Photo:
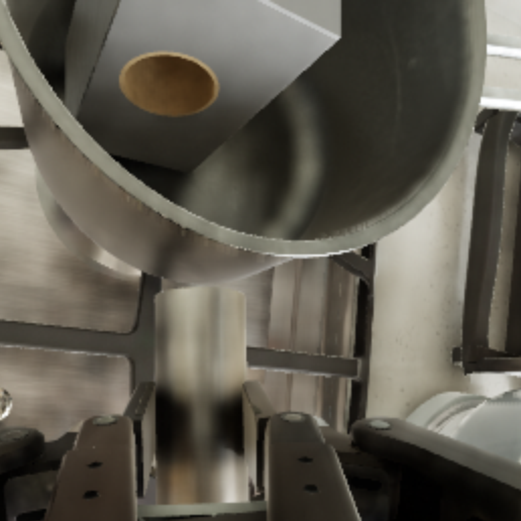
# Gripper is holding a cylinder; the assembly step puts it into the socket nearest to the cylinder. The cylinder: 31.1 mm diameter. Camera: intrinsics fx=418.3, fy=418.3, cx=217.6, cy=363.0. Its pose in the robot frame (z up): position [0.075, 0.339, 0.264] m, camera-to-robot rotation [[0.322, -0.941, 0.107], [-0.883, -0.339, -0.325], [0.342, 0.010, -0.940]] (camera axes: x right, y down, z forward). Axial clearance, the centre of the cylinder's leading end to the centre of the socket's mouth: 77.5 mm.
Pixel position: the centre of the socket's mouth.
(169, 87)
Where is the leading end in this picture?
(200, 297)
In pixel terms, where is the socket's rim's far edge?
(171, 114)
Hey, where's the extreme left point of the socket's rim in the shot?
(124, 85)
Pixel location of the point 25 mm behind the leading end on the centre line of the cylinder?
(201, 369)
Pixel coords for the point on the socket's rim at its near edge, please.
(168, 55)
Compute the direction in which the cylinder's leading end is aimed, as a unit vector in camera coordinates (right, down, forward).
[-0.01, -1.00, 0.04]
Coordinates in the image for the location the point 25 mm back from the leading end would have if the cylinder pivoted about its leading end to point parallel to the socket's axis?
(200, 369)
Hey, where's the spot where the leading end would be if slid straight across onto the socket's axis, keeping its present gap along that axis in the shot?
(169, 300)
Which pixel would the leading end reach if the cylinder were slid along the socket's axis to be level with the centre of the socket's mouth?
(200, 70)
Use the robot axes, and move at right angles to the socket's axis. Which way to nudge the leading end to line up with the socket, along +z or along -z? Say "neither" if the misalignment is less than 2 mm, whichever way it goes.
-z
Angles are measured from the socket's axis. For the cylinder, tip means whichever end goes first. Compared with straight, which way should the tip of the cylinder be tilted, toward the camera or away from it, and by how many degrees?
Toward the camera, 3°
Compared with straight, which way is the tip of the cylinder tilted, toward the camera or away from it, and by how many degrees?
Away from the camera, 3°
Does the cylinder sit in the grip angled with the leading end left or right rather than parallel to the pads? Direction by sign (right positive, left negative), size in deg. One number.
0
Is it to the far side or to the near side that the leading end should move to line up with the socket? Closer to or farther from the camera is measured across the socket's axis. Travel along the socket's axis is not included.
Far side
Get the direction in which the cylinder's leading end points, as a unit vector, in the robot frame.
[0.94, 0.34, -0.06]
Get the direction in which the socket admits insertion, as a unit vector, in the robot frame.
[0.94, 0.34, 0.00]
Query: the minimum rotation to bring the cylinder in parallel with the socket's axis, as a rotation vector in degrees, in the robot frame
[1, -3, 0]
